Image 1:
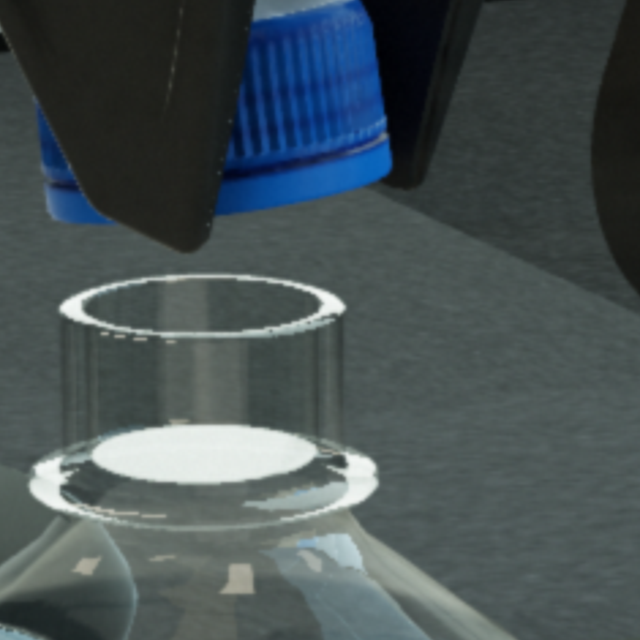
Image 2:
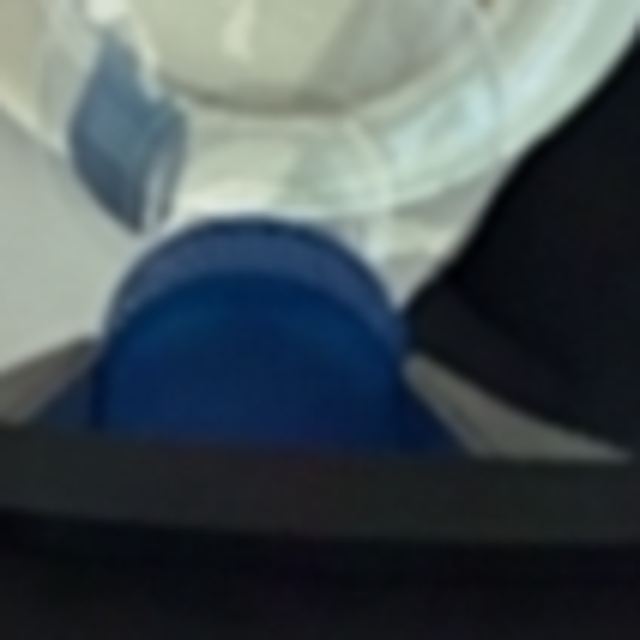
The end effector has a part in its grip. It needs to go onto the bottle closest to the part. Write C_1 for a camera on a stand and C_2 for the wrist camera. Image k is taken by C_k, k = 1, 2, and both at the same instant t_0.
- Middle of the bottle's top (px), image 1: (201, 304)
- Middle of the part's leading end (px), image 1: (220, 191)
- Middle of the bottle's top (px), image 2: (256, 277)
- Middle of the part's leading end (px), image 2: (253, 349)
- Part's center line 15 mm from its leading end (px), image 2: (246, 417)
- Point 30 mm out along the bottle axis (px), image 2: (244, 442)
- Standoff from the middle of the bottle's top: 11 mm
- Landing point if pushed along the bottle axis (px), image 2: (257, 293)
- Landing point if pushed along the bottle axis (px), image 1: (221, 307)
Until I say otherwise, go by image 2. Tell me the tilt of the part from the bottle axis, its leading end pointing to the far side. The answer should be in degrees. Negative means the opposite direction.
8
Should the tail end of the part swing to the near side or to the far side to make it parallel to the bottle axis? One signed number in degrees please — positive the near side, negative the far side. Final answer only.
-8
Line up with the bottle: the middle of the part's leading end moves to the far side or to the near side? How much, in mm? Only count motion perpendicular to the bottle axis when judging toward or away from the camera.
Near side, 2 mm
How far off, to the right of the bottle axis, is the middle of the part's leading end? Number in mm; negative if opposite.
0
